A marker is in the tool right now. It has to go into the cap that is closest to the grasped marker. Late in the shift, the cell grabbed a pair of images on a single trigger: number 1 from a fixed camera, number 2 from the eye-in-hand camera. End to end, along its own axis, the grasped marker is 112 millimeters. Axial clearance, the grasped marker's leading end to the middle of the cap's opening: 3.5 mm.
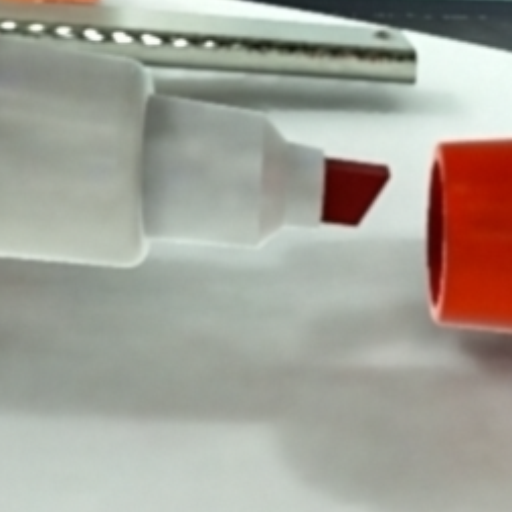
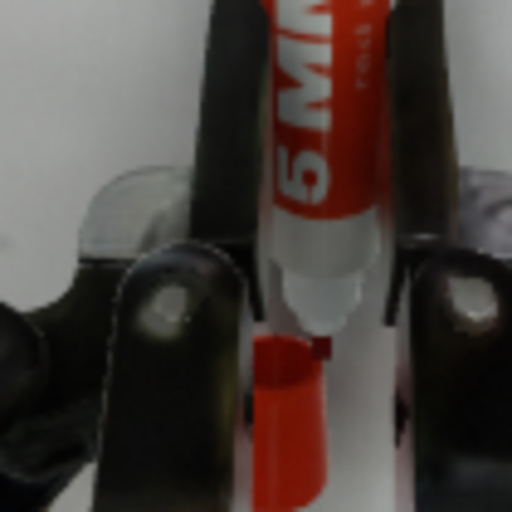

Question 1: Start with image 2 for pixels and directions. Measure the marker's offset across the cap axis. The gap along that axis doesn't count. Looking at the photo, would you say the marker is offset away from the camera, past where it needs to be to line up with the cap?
No
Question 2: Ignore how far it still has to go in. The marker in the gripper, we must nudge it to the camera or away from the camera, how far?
Away from the camera, 1.7 mm.
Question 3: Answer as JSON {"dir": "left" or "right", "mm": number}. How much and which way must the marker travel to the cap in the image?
{"dir": "left", "mm": 7.1}
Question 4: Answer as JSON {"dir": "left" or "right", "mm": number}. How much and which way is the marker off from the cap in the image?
{"dir": "right", "mm": 7.1}
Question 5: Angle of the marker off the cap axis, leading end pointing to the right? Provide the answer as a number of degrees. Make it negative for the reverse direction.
1
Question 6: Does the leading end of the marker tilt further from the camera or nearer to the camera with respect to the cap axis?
Further
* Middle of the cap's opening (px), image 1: (435, 234)
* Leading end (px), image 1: (388, 187)
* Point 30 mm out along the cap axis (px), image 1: (47, 222)
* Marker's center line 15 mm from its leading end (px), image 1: (208, 164)
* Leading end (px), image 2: (321, 352)
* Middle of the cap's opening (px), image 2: (275, 362)
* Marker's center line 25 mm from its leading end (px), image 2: (323, 221)
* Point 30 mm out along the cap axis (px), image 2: (277, 195)
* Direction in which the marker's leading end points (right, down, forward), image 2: [-0.03, 0.84, 0.54]
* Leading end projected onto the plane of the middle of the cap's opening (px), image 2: (320, 370)
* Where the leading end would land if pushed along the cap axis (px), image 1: (427, 189)
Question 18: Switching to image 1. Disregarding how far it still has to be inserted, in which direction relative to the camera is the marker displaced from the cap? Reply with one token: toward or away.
away
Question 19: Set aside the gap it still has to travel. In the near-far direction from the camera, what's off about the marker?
It's too far from the camera.
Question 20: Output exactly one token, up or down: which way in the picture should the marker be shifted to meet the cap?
down
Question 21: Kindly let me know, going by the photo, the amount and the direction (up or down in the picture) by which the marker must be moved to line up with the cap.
Down, 3.7 mm
